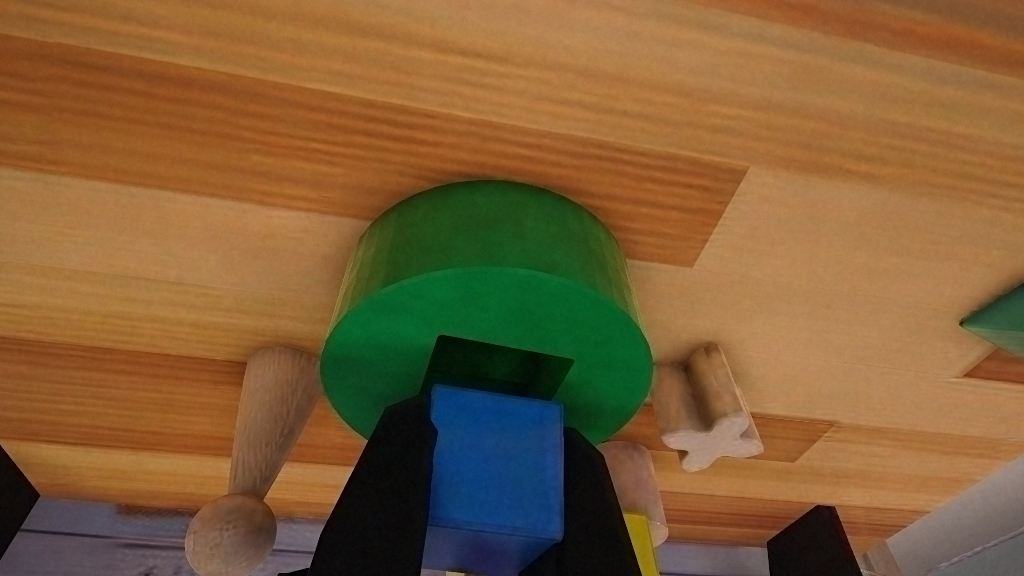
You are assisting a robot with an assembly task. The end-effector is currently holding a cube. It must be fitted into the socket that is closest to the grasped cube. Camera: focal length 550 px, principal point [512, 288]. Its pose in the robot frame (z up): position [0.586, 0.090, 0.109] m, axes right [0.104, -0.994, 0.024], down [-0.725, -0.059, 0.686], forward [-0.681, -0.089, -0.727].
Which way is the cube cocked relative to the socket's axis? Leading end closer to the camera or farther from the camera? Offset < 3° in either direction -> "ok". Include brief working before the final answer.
Leading end at [488, 424]
20 mm back along its center line: [479, 510]
If it were straight, that would be at [487, 507]
The difference has a component of 3.3 px farther from the camera
At about 2.15 px/mm, that's 3.3 / 2.15 = 1.5 mm
Its rear end leans asin(1.5 / 20) = 4° that way, so its leading end points closer to the camera
=> closer
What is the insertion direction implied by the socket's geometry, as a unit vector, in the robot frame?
[0.00, 0.00, -1.00]
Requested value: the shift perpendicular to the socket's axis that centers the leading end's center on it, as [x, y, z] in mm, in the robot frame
[4.8, 0.4, 0.0]
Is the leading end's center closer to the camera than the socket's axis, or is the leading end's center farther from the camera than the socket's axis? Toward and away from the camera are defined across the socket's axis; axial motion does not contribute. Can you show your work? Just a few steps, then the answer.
Leading end at [488, 424], socket at [488, 391]
Gap along the axis ≈ 6.0 mm
Pushed straight in, it lands at [488, 403]
Its miss has a component of 11.9 px farther from the camera
Scale that way ≈ 2.46 px/mm
Offset = 11.9 / 2.46 = 4.8 mm
=> farther
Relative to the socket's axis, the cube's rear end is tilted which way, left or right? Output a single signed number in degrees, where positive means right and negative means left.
-5
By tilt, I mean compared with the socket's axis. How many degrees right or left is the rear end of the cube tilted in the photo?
5° left.
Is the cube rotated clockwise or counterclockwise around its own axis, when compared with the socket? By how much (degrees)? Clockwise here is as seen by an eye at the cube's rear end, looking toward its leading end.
7° counterclockwise
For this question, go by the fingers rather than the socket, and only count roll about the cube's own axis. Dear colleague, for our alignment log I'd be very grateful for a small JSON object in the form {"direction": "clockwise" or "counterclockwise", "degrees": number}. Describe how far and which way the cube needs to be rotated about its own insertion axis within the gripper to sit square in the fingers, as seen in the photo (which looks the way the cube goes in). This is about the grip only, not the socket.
{"direction": "clockwise", "degrees": 6}
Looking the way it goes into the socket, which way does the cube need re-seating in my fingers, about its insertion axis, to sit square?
Clockwise
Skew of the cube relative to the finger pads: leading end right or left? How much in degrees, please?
0°
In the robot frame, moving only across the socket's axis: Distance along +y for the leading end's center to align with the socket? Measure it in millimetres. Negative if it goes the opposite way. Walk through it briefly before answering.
Move right ≈ -0.1 mm, along [0.07, -1.00, 0.00]
Move farther from the camera ≈ -4.8 mm, along [-1.00, -0.07, 0.00]
y: -0.1 × -1.0 + -4.8 × -0.07 = 0.4 mm
=> 0.4
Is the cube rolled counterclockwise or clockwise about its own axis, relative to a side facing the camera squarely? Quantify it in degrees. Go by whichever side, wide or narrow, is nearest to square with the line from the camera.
6° clockwise
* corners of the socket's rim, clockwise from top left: [438, 333], [576, 359], [528, 437], [410, 420]
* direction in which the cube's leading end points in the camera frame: [0.06, -0.74, 0.67]
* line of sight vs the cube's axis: 62°
